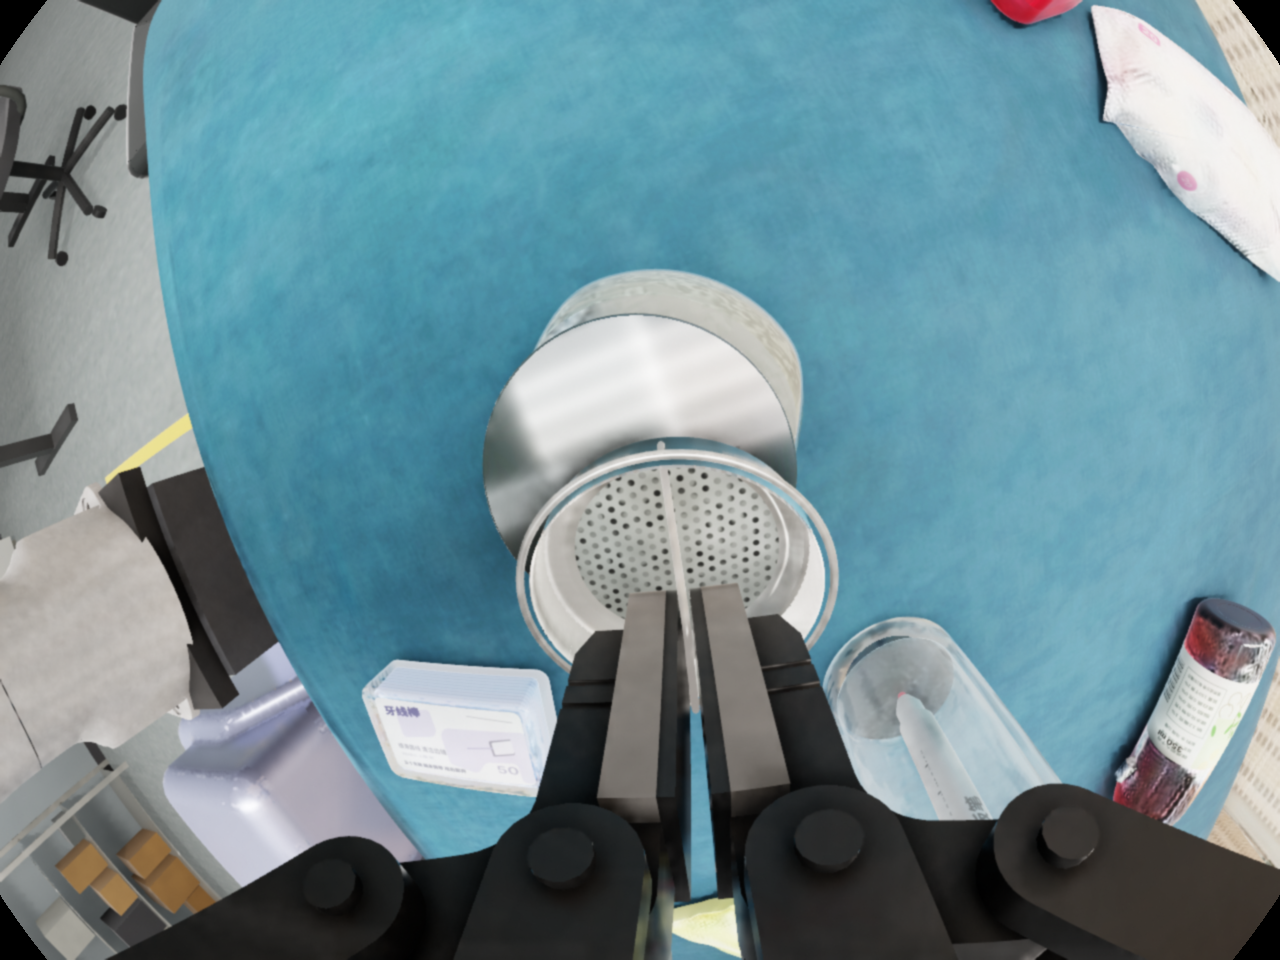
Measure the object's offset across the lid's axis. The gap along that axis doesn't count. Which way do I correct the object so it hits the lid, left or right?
left
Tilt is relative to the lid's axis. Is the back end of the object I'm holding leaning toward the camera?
No.
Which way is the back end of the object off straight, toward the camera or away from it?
Away from the camera, by 11.9°.
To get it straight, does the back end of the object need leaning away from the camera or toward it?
Toward the camera
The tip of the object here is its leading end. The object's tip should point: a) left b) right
b
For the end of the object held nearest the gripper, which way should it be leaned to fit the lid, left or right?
left
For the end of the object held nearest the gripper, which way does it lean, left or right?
right
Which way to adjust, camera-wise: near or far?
Near.
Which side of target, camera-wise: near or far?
Far.
